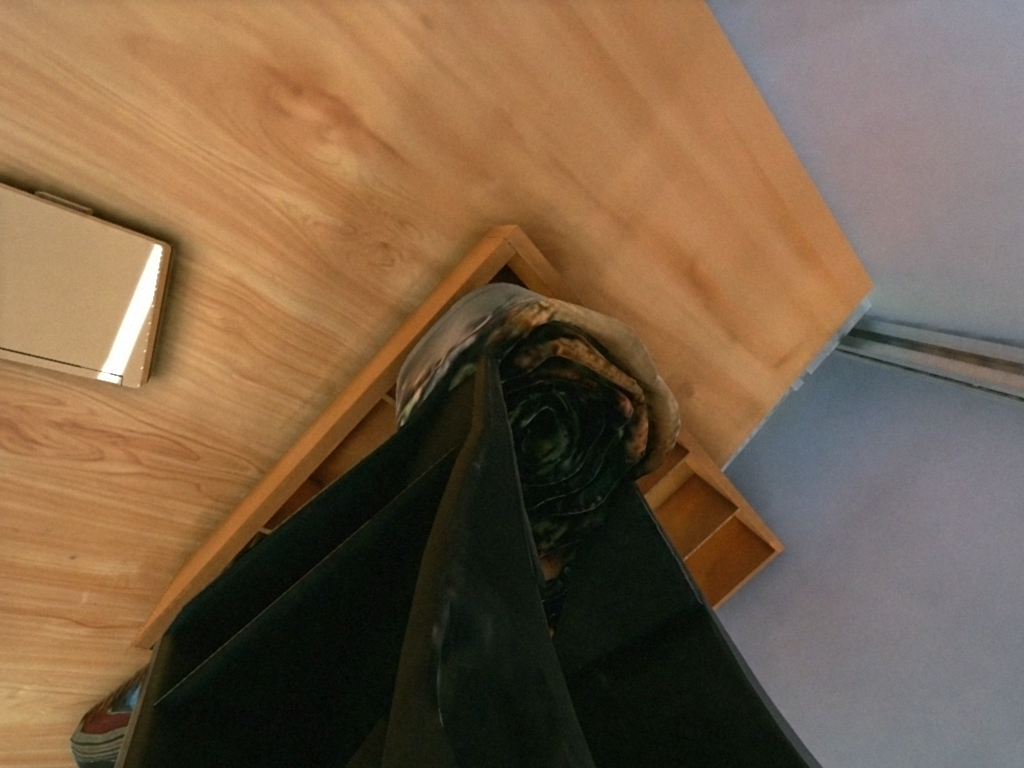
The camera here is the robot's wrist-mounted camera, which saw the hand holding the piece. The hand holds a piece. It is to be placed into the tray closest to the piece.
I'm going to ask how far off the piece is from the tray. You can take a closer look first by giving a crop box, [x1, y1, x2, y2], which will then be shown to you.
[110, 70, 630, 590]
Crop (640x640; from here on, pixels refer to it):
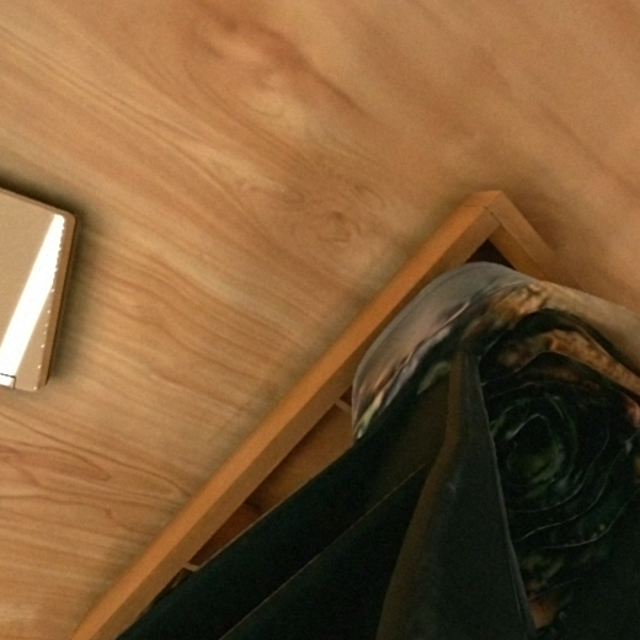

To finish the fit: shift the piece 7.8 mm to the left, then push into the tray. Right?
No. That move goes the wrong way. Move the piece 7.8 mm to the right. Then slide it straight in.

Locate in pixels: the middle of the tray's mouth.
(497, 383)

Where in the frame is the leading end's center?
(479, 386)

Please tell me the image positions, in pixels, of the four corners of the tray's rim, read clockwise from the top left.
(500, 222), (629, 371), (494, 506), (337, 398)

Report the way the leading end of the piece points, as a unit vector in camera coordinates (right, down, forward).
[-0.29, -0.36, 0.89]

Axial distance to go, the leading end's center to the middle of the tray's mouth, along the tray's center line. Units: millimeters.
3.1 mm

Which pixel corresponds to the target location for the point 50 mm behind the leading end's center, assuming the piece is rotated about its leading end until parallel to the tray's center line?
(525, 457)

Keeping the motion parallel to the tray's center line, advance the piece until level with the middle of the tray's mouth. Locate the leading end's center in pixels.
(477, 383)
